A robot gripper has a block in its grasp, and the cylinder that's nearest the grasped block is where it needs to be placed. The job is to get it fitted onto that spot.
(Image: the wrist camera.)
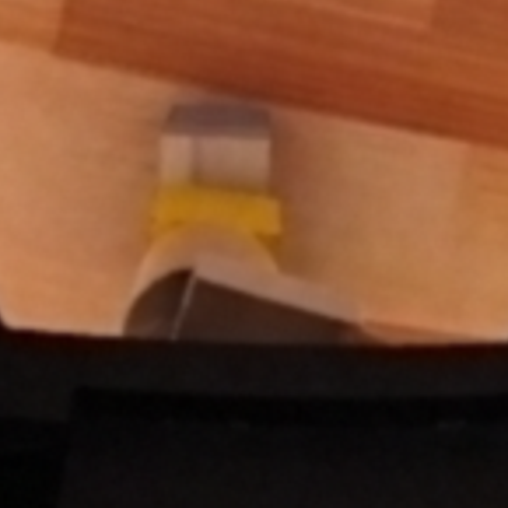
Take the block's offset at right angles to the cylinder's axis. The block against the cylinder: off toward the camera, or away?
toward the camera
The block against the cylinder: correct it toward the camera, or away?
away
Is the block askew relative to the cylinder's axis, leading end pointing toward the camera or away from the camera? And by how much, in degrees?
0°
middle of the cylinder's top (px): [202, 340]
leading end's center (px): [253, 341]
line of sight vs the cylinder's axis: 25°
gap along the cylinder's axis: 3.2 mm
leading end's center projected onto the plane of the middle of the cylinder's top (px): [253, 334]
